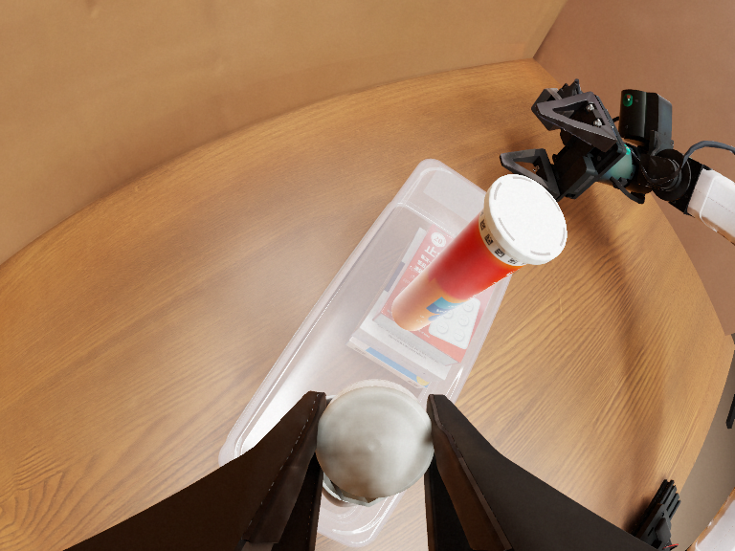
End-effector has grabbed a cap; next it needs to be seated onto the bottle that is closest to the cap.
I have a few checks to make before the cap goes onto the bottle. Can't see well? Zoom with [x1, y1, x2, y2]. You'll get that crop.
[250, 241, 560, 551]
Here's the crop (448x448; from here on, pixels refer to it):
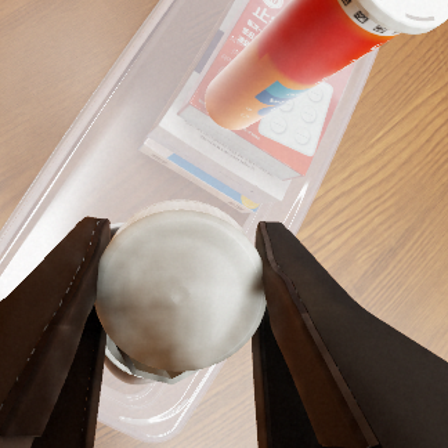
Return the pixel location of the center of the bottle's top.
(168, 333)
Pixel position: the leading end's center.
(180, 274)
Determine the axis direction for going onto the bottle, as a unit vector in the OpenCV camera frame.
[-0.21, 0.34, 0.92]
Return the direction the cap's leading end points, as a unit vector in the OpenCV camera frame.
[0.02, 0.21, 0.98]
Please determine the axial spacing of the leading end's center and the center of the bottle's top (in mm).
13.1
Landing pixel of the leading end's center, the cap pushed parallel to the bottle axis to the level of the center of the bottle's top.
(167, 269)
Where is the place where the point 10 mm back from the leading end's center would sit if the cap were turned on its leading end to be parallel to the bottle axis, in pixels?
(193, 279)
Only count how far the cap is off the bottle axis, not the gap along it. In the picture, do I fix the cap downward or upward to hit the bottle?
Fix it downward in the picture.
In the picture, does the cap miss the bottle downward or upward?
It misses upward in the picture.
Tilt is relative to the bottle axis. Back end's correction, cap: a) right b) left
a
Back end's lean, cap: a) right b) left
b
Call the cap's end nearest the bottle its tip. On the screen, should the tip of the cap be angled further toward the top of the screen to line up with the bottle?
No
